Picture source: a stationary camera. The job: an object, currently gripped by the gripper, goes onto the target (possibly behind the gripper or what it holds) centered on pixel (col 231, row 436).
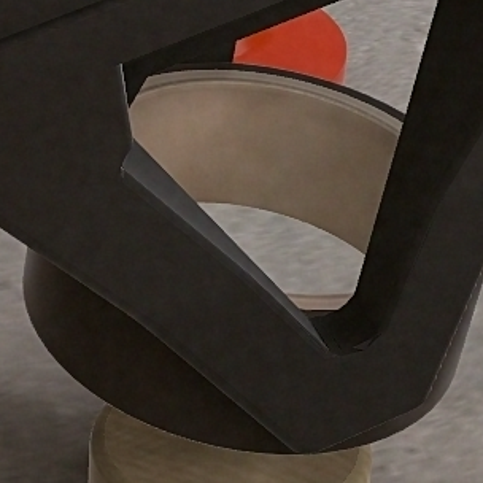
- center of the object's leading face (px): (242, 306)
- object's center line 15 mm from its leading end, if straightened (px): (250, 185)
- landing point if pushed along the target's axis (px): (233, 434)
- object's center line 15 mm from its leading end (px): (267, 194)
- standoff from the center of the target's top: 17 mm
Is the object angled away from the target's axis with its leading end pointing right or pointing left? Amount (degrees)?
left, 7°
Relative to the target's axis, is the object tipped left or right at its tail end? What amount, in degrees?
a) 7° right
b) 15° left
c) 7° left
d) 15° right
a
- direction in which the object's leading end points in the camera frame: [-0.17, 0.84, 0.51]
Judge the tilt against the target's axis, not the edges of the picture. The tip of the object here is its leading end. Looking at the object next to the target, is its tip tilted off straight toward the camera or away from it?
Its tip is tilted off away from the camera.
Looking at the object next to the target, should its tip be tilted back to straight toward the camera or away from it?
Its tip should be tilted back toward the camera.
